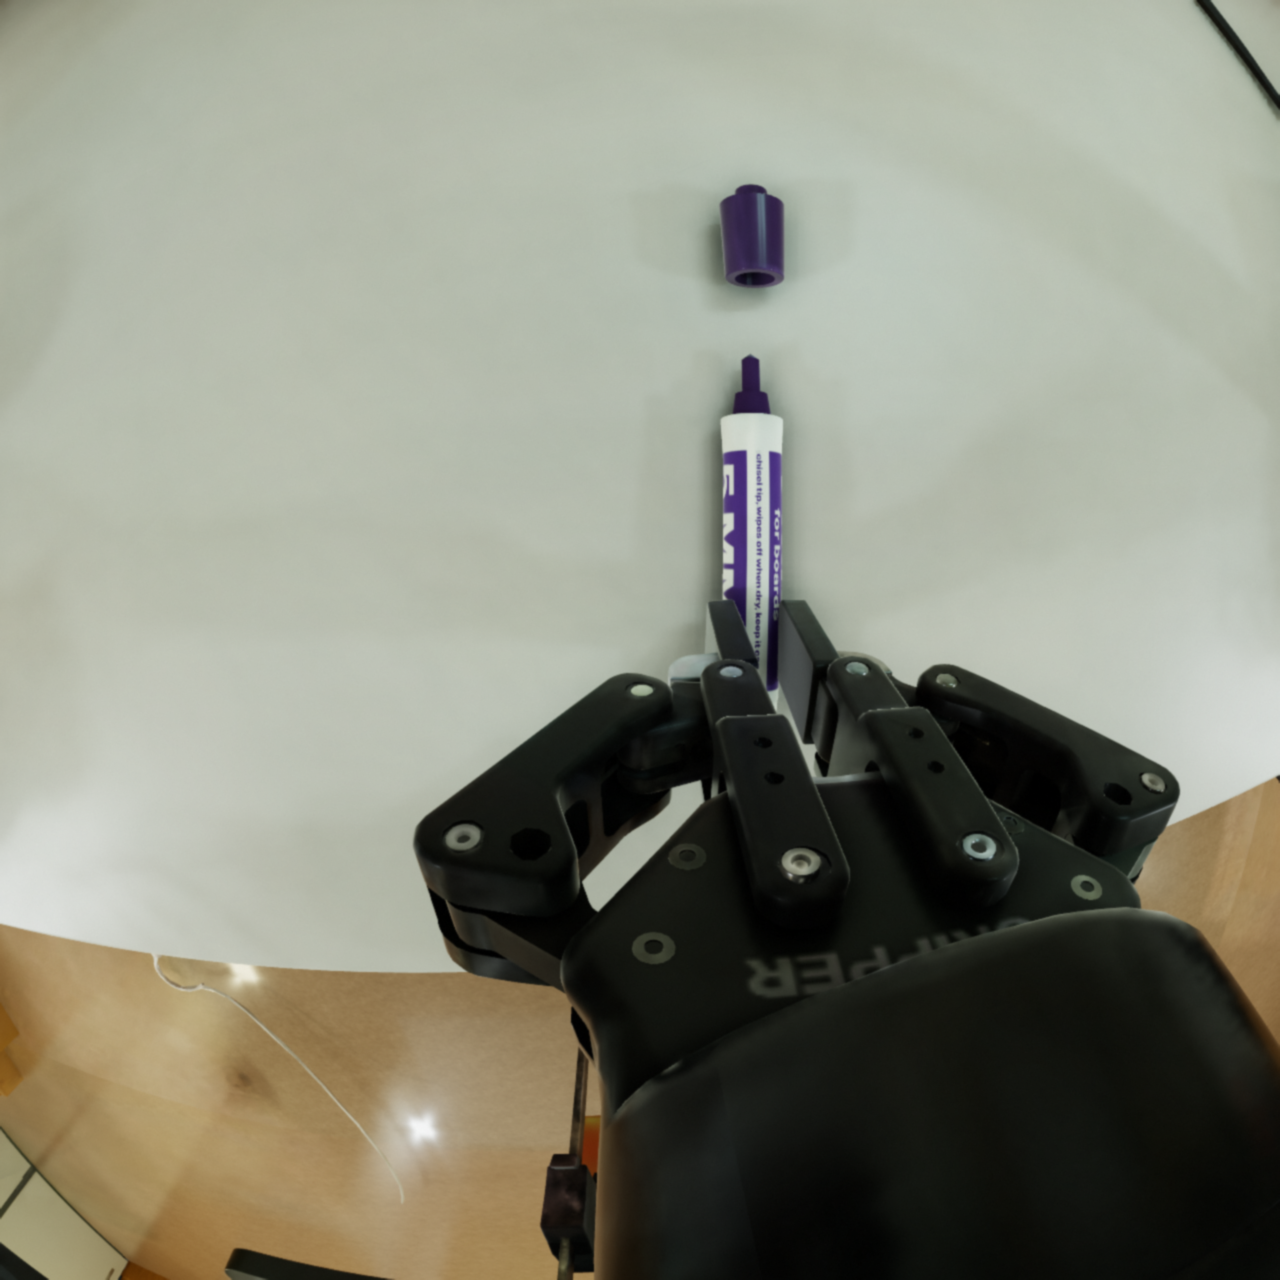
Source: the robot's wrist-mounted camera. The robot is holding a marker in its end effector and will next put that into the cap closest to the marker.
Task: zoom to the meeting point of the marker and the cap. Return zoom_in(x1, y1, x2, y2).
zoom_in(590, 190, 850, 450)
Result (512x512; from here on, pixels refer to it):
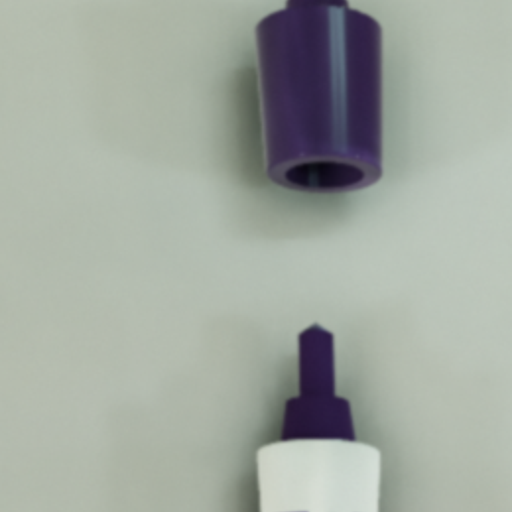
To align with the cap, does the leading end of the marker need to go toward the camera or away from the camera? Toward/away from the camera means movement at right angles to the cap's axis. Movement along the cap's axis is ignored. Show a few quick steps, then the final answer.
Leading end at [315, 322], cap at [324, 175]
Gap along the axis ≈ 21.9 mm
Pushed straight in, it lands at [311, 180]
Its miss has a component of 5.4 px away from the camera
Scale that way ≈ 2.31 px/mm
Offset = 5.4 / 2.31 = 2.3 mm
Final answer: toward
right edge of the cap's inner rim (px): [364, 175]
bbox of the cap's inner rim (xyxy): [284, 161, 364, 188]
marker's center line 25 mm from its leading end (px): [319, 492]
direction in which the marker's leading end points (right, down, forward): [0.00, -0.99, -0.14]
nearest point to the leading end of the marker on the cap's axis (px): [328, 318]
